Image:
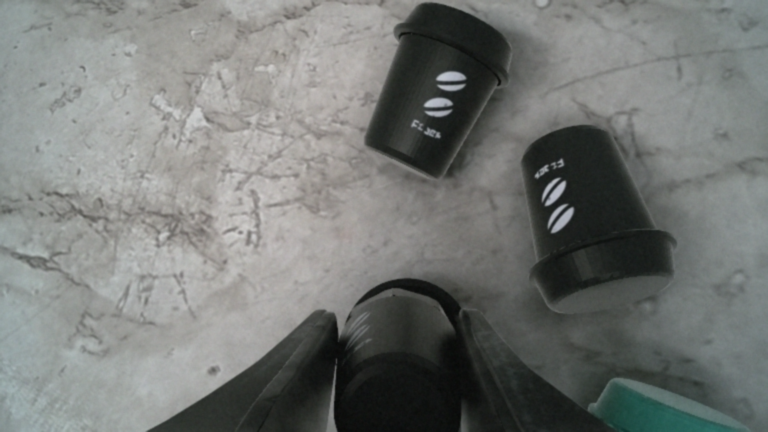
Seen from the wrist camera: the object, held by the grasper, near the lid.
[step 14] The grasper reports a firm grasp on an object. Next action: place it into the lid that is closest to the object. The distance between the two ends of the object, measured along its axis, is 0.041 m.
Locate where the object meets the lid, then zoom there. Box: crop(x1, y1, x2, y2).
crop(300, 162, 570, 432)
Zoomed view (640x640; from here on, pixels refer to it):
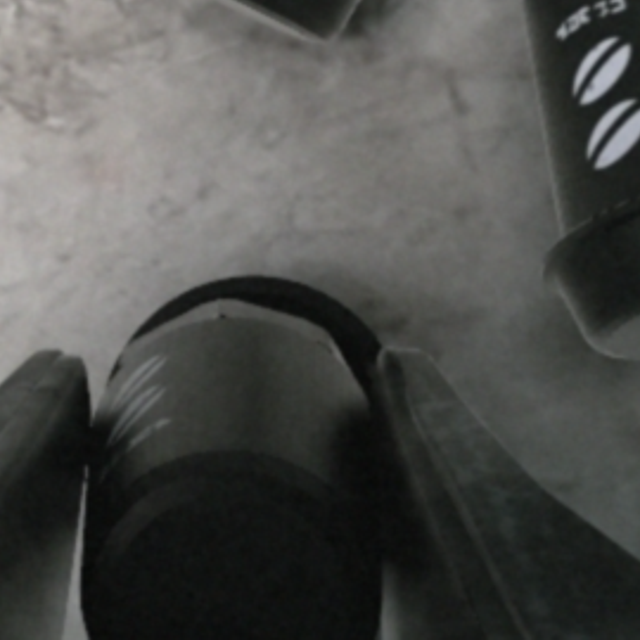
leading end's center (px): (235, 430)
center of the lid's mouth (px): (250, 433)
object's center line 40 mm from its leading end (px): (230, 601)
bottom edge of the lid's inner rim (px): (251, 581)
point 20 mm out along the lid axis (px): (217, 425)
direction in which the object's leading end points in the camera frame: [0.03, -0.15, 0.99]

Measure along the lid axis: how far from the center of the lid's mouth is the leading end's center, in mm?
Unclear from nearly end-on: about 0 to 10 mm. A side view would settle it.
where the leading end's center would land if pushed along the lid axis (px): (245, 433)

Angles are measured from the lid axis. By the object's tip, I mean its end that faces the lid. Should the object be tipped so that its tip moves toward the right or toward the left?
Its tip should move toward the right.

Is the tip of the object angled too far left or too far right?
Too far left

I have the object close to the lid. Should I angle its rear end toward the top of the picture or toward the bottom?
Top

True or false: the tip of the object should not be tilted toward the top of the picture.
True
